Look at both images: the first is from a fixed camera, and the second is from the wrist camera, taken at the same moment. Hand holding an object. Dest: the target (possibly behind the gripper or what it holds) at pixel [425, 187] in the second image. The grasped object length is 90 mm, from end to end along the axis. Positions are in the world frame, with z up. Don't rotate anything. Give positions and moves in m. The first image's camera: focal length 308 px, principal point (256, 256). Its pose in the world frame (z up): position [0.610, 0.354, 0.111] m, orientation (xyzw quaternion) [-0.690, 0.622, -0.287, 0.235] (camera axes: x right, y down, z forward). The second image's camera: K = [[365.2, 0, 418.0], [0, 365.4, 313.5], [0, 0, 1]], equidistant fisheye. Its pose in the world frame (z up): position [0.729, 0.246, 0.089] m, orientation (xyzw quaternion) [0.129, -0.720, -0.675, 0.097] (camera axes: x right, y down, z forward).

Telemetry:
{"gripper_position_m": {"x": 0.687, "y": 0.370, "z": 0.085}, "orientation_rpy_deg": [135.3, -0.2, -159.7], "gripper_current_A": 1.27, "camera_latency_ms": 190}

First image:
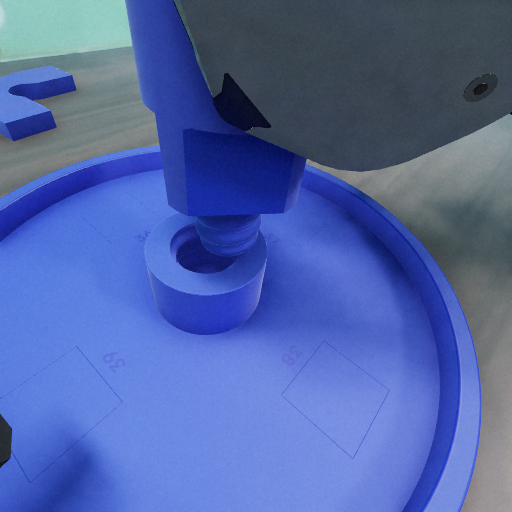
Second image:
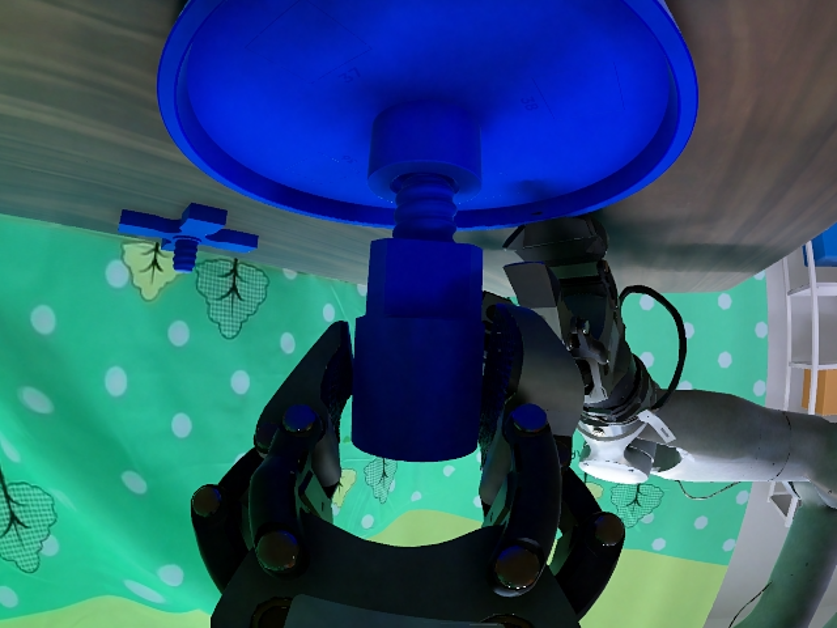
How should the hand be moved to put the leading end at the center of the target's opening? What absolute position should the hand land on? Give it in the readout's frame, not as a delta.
{"x": 0.685, "y": 0.377, "z": 0.083}
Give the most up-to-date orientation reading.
[135.3, -0.2, -159.7]
